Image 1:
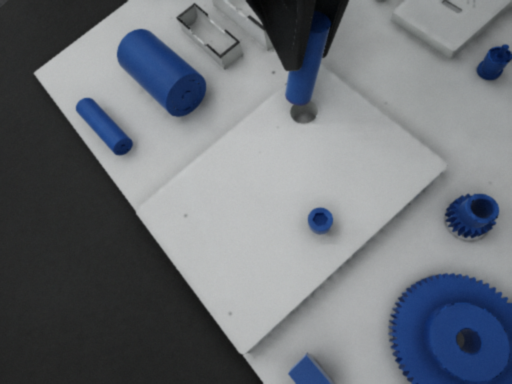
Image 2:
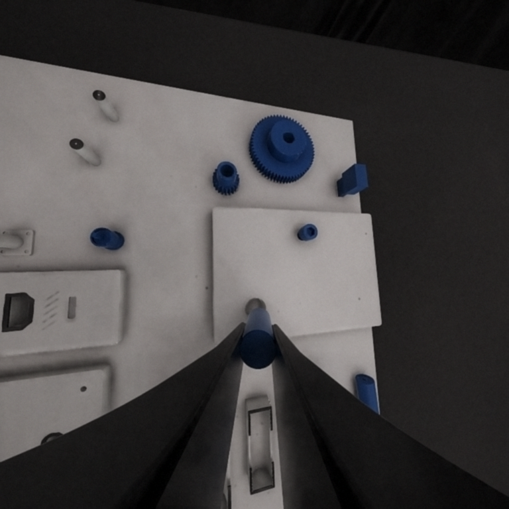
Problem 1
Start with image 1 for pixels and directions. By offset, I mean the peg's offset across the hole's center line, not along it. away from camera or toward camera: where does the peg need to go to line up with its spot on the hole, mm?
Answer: toward camera, 3.7 mm
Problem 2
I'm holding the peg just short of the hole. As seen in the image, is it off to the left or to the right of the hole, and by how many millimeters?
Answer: To the left, 2.6 mm
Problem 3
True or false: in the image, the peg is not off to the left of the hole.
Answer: False
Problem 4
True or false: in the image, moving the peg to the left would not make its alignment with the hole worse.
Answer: False
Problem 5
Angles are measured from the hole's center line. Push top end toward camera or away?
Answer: toward
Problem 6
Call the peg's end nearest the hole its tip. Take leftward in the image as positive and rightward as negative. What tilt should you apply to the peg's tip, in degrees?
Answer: -11.9°
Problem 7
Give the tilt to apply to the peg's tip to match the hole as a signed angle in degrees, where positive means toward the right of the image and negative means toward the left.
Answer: +11.9°
